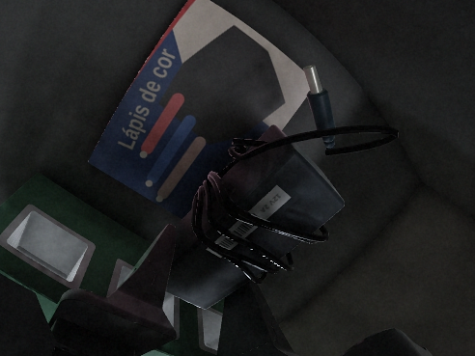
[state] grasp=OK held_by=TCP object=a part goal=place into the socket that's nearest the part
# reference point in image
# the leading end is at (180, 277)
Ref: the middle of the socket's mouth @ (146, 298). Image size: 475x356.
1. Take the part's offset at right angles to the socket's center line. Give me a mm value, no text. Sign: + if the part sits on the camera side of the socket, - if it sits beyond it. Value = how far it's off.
-12.4

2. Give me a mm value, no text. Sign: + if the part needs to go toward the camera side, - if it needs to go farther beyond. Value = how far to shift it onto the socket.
12.4

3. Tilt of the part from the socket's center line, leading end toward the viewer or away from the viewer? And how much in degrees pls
away, 7 deg

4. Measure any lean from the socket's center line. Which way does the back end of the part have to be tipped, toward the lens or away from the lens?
Away from the lens
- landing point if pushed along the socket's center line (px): (161, 294)

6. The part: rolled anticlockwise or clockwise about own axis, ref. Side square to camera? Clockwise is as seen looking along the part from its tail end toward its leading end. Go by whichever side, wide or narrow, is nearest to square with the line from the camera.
anticlockwise

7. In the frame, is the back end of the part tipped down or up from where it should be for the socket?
down

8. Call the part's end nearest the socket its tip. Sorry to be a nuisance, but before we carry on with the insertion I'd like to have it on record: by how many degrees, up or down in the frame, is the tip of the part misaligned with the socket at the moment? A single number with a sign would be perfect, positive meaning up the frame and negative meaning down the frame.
+3°
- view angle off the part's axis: 50 deg

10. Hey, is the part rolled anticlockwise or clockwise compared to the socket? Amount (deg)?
anticlockwise, 1 deg
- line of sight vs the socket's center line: 49 deg
